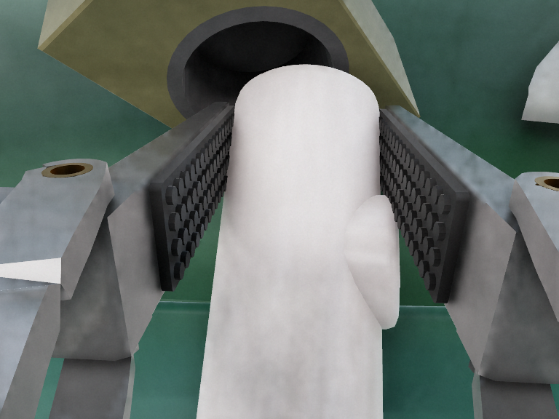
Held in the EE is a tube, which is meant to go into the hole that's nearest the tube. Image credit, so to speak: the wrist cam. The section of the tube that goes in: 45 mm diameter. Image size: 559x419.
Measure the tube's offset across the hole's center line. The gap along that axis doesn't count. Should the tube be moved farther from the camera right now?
No

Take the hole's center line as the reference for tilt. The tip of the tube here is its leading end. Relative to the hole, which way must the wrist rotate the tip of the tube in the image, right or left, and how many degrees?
Left, 11 degrees

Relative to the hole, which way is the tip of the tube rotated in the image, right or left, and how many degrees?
Right, 11 degrees

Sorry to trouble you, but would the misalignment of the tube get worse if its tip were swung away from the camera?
No

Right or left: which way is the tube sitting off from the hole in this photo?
right

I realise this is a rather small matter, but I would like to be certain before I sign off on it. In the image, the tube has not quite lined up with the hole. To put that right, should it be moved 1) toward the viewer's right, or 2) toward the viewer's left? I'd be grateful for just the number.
2

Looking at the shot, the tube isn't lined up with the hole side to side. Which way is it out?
Right
